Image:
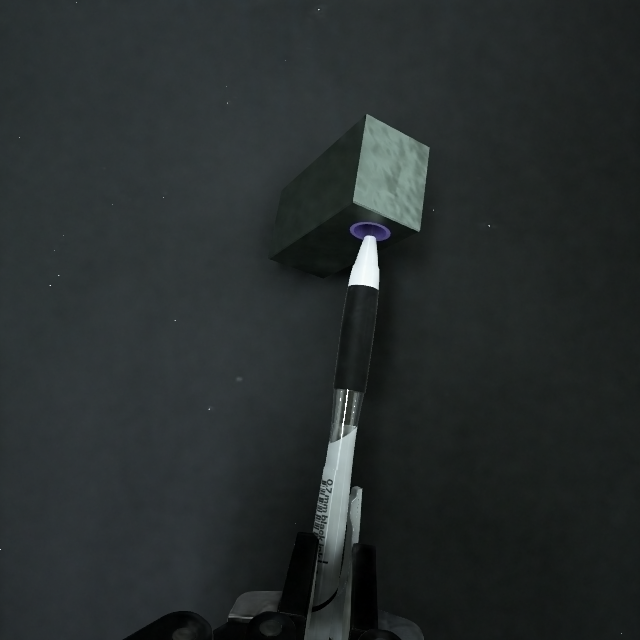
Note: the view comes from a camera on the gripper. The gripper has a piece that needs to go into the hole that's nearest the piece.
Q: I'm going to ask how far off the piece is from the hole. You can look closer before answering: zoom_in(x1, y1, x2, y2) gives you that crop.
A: zoom_in(300, 210, 450, 360)
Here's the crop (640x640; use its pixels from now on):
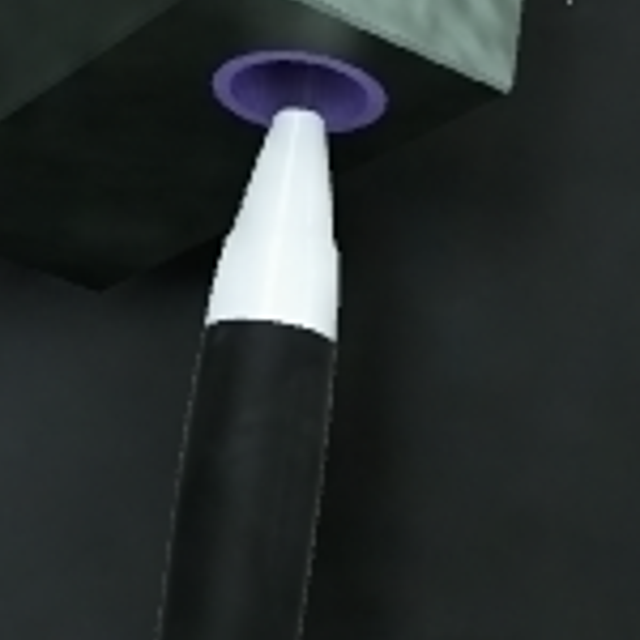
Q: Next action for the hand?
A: Tilt the piece's rear end 5° closer to the camera, pivoting on its leading end. Shift the piece 2.2 mm farther from the camera. Then push it straight in.
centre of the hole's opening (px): [298, 93]
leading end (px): [299, 117]
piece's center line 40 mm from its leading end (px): [232, 602]
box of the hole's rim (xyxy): [229, 60, 369, 125]
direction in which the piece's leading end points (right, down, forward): [0.15, -0.97, 0.19]
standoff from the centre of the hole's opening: 3.2 mm
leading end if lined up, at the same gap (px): [293, 128]
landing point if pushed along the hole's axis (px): [304, 82]
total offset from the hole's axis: 2.3 mm
